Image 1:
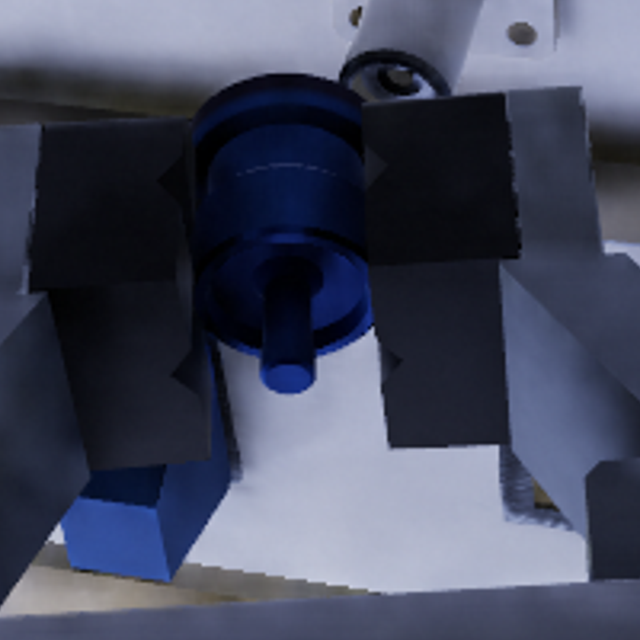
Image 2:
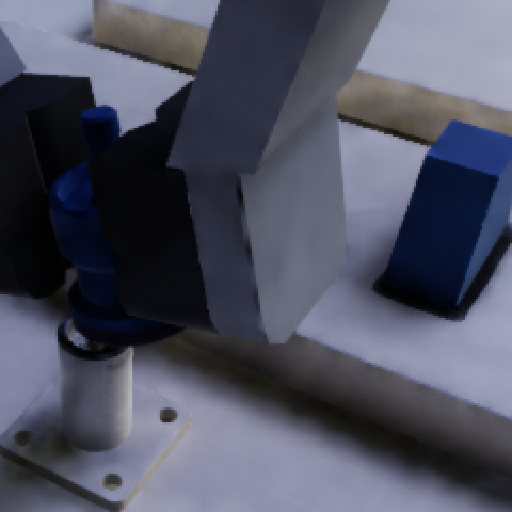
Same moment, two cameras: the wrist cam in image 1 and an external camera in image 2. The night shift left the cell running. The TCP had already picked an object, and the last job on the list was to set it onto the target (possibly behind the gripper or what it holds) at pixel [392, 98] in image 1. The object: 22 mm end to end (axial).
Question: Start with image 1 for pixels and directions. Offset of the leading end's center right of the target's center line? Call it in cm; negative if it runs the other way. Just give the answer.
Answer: -0.6
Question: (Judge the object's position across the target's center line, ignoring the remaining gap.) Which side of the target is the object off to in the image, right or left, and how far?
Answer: Left, 6 mm
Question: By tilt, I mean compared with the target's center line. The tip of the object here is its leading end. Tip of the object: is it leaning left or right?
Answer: Left.
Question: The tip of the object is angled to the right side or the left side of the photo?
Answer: It is angled to the left side.
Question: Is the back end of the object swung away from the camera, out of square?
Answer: No
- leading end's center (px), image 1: [286, 143]
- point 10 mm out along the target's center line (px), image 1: [360, 195]
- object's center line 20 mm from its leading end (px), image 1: [288, 358]
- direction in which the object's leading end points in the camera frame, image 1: [0.01, -0.68, 0.73]
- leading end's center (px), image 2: [140, 309]
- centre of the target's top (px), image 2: [95, 330]
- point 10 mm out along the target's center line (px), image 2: [94, 258]
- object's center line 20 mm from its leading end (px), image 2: [101, 130]
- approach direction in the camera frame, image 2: [0.01, 0.75, 0.66]
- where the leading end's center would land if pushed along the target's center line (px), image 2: [139, 355]
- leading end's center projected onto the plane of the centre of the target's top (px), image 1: [308, 82]
